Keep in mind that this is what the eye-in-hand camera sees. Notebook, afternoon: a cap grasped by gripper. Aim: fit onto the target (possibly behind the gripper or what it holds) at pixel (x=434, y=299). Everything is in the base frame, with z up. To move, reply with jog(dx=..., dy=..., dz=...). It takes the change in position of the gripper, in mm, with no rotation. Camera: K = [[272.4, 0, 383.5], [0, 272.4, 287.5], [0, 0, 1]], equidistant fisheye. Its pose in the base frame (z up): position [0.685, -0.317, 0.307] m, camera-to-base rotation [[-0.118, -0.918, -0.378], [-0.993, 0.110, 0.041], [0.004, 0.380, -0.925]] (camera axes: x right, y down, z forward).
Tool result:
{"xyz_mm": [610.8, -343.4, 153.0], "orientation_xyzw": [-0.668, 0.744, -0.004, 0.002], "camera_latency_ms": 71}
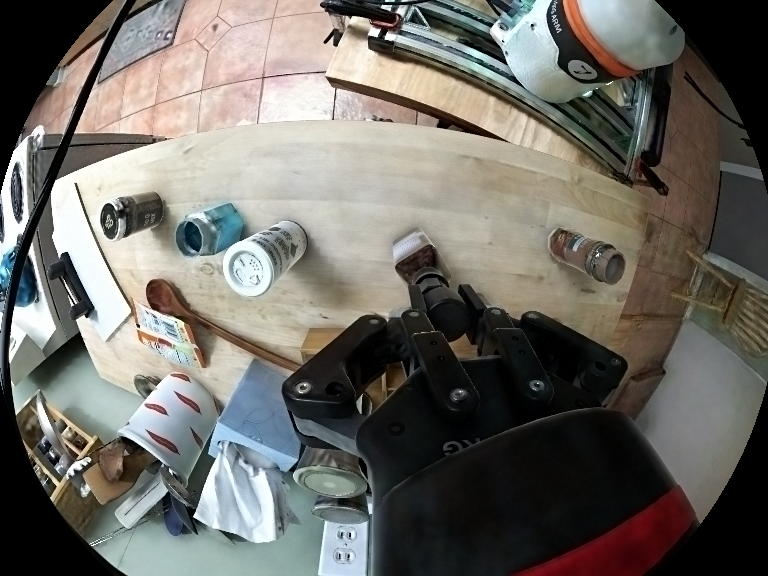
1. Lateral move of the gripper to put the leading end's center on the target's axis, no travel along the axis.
jog(dx=-3.9, dy=0.6, dz=0.0)
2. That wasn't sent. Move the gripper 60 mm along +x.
jog(dx=60.0, dy=0.0, dz=0.0)
